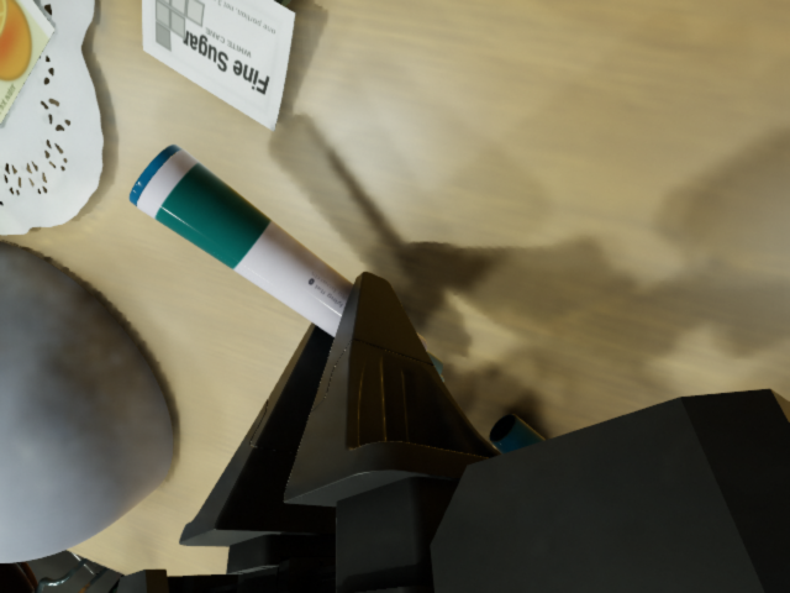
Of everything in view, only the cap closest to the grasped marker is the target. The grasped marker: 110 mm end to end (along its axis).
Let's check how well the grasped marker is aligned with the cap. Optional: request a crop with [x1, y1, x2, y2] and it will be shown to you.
[380, 350, 540, 510]
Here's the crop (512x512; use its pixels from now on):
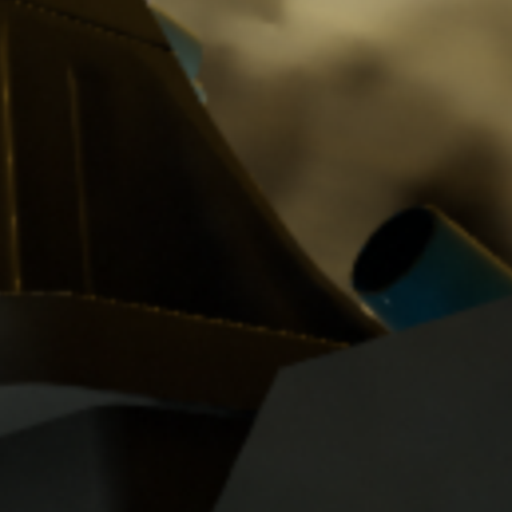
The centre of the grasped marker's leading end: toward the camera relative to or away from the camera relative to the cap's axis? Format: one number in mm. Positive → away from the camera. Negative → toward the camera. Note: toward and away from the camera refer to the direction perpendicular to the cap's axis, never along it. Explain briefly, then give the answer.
Leading end at [201, 105], cap at [392, 249]
Gap along the axis ≈ 30.0 mm
Pushed straight in, it lands at [392, 285]
Its miss has a component of 24.0 px toward the camera
Scale that way ≈ 4.18 px/mm
Offset = 24.0 / 4.18 = 5.7 mm
So: -5.7
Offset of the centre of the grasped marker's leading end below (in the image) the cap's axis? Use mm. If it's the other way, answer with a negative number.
3.0
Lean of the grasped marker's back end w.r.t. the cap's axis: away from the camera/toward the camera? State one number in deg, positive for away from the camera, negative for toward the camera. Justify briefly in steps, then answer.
If it were straight, the grasped marker would be seen about 73° from end-on
It's seen about 59° from end-on
Its back end leans 73 - 59 = 14° toward the camera, so its leading end points away from the camera
So: -14
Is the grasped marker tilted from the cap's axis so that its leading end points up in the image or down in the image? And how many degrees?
Up, 6°
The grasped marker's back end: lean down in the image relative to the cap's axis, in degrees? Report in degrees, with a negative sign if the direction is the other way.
6
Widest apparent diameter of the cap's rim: 105 px
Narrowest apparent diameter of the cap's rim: 49 px
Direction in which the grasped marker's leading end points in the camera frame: [0.74, 0.58, 0.34]
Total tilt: 15°
